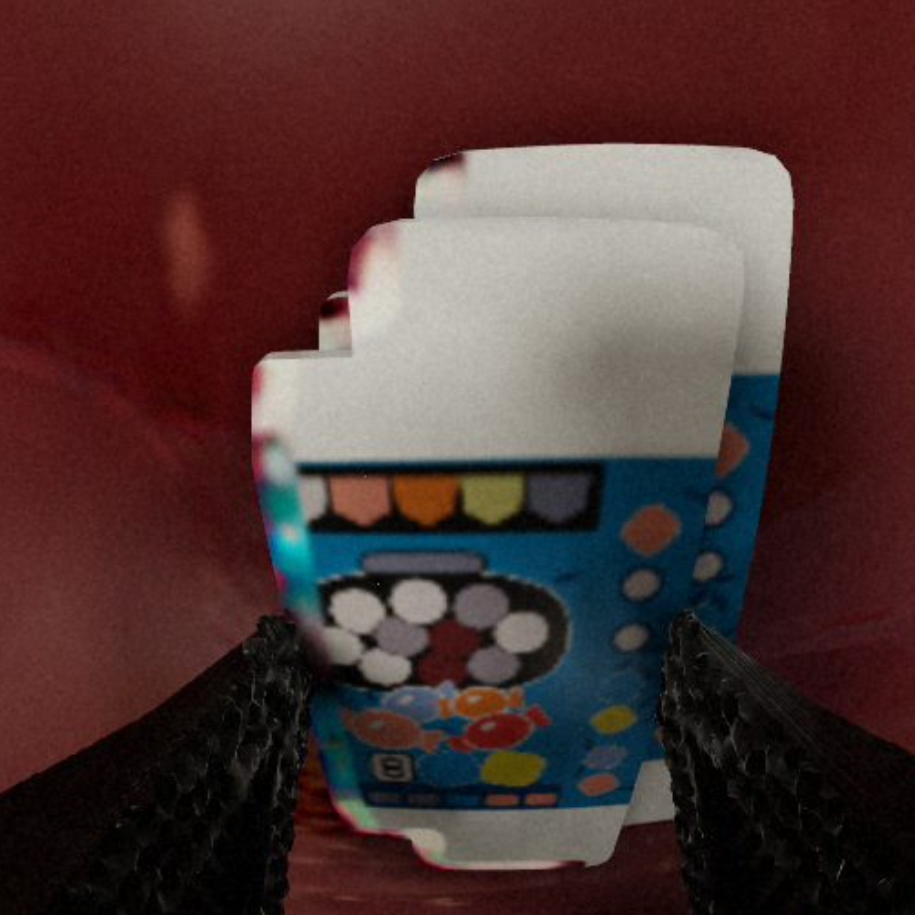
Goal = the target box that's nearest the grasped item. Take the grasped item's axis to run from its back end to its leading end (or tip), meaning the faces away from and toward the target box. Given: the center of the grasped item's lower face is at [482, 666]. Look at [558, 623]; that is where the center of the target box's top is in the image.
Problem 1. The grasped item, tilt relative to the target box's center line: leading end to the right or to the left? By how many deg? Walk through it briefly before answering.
Leading end at [482, 666]
10 mm back along its center line: [483, 713]
If it were straight, that would be at [483, 713]
The difference has a component of 0.3 px to the left
At about 6.76 px/mm, that's 0.3 / 6.76 = 0.0 mm
Its back end leans asin(0.0 / 10) = 0° that way
So: 0°
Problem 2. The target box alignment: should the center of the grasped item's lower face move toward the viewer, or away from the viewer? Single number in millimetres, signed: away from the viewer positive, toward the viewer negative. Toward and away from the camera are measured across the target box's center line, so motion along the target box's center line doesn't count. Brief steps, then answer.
Leading end at [482, 666], target box at [558, 623]
Gap along the axis ≈ 1.0 mm
Pushed straight on, it lands at [482, 661]
Its miss has a component of 31.7 px away from the viewer
Scale that way ≈ 4.49 px/mm
Offset = 31.7 / 4.49 = 7.1 mm
So: -7.1
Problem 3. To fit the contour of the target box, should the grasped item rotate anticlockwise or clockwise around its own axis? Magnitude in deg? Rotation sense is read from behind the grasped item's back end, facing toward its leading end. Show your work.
Across its leading end, its midline runs from [299, 660] to [664, 660]
Matched to the target box, that would run from [302, 668] to [666, 651]
So it's rolled about 4° clockwise
So: Anticlockwise, 4°
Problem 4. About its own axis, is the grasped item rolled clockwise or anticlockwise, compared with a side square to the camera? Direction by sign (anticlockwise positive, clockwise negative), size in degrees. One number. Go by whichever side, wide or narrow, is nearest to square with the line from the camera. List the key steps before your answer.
Across its leading end, its midline runs from [299, 660] to [664, 660]
Square to the camera, that would run from [300, 661] to [664, 659]
So it's rolled about 1° clockwise
So: -1
